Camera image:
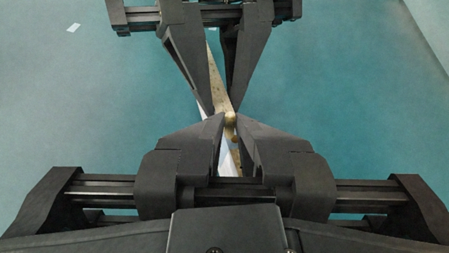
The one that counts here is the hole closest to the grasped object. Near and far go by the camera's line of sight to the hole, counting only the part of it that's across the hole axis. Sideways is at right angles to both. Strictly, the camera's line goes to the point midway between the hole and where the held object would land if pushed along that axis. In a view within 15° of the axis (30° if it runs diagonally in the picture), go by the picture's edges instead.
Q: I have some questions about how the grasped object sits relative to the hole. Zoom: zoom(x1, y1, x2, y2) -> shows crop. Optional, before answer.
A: zoom(180, 100, 280, 200)
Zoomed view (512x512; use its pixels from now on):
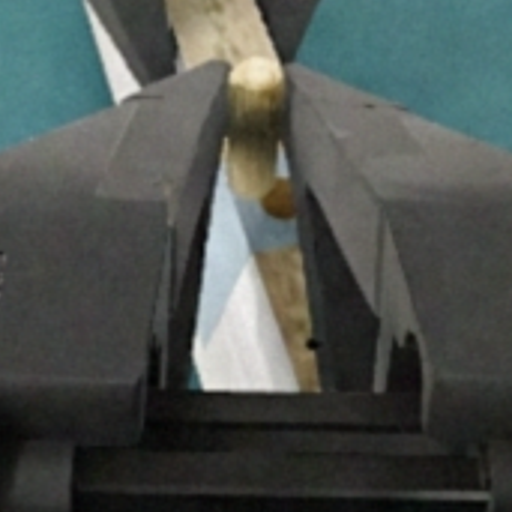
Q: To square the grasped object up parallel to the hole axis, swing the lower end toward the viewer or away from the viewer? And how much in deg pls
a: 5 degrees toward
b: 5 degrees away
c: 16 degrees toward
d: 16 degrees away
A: b
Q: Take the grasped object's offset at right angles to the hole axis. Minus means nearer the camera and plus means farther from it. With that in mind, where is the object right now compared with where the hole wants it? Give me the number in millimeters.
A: -3.8 mm
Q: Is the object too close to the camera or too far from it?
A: Too close
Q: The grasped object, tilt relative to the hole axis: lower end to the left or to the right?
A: Right
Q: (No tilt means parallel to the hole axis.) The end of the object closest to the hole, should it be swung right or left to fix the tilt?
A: It should be swung left.
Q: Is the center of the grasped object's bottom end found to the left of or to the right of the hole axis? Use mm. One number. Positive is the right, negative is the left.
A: -5.6
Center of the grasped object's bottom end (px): (250, 183)
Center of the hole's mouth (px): (282, 198)
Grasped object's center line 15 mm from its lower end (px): (254, 120)
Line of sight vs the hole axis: 32 degrees
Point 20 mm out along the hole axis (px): (310, 133)
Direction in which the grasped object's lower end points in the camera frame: [-0.03, 0.65, 0.76]
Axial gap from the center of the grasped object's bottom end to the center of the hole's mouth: 6.8 mm
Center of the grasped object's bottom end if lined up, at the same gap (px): (291, 177)
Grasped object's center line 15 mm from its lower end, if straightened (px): (269, 132)
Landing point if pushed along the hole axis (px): (242, 203)
